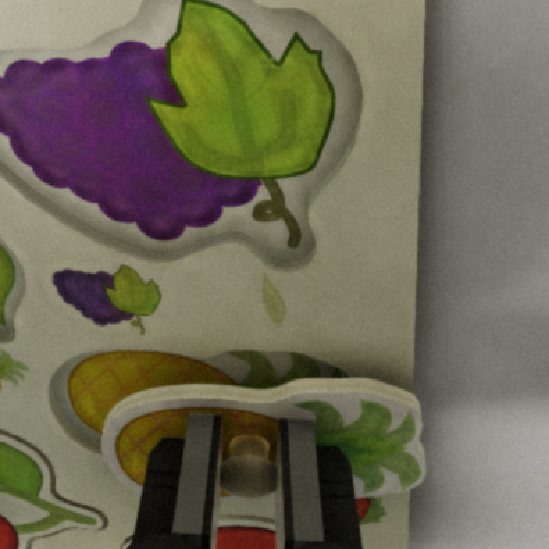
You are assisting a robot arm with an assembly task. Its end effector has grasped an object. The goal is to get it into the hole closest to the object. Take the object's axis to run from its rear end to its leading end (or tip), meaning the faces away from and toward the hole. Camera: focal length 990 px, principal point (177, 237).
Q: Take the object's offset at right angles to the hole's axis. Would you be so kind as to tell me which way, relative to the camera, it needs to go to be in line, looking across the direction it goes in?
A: Away from the camera

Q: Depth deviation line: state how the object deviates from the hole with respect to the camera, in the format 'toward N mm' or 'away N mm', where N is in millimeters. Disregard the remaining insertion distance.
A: toward 2.1 mm

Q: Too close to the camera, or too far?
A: Too close.

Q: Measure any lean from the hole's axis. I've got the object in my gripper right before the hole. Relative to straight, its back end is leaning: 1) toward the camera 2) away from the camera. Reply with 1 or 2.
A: 2

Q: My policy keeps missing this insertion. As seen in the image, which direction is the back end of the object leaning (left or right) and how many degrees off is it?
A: Right, 4 degrees

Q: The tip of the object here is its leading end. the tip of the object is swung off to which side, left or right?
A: left

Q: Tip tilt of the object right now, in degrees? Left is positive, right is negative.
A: +4°

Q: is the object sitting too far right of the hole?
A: yes

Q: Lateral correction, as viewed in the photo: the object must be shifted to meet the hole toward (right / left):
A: Left

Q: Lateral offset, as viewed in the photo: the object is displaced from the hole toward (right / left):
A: Right
